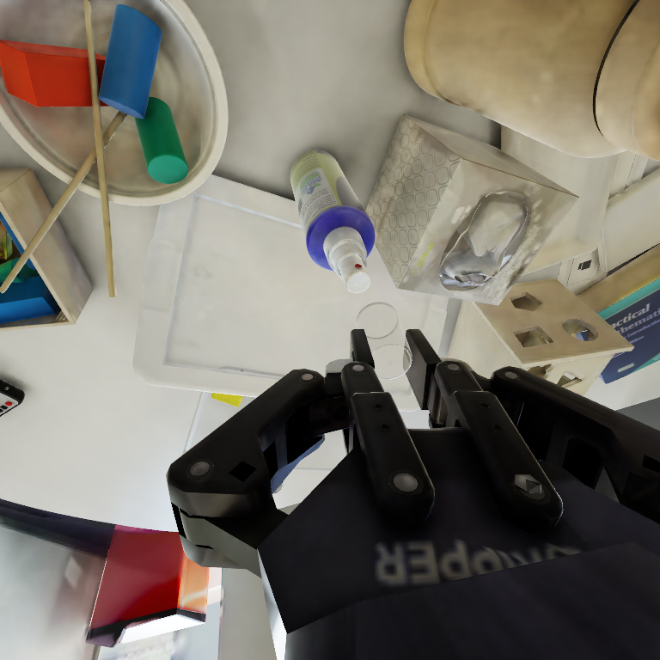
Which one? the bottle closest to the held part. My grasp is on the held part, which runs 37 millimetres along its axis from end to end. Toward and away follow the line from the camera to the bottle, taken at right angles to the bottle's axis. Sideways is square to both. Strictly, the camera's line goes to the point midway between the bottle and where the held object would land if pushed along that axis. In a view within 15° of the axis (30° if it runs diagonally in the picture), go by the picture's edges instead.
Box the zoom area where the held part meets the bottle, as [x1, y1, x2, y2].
[300, 250, 460, 410]
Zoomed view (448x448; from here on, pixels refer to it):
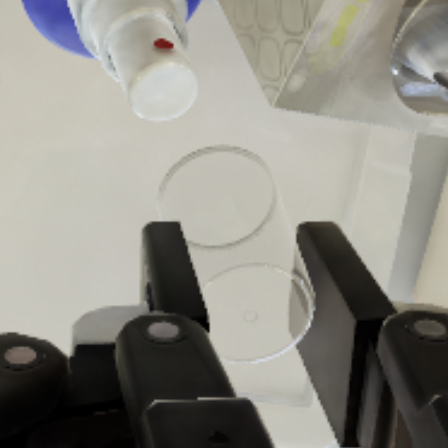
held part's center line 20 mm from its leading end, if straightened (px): (247, 272)
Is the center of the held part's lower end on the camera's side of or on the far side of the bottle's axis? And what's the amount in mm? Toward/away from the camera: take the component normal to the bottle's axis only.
0.3 mm to the camera's side
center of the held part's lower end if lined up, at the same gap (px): (209, 203)
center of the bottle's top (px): (164, 93)
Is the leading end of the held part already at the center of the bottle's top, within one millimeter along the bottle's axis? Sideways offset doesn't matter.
no
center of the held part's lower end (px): (217, 199)
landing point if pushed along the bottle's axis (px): (171, 89)
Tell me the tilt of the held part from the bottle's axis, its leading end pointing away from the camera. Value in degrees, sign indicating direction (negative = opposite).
13
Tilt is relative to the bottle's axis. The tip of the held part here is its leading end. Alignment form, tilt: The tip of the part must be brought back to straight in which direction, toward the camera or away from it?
The tip must be brought back 13° toward the camera.
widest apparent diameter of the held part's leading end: 121 px
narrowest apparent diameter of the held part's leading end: 102 px
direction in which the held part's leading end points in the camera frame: [-0.03, -0.53, 0.85]
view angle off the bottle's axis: 38 degrees
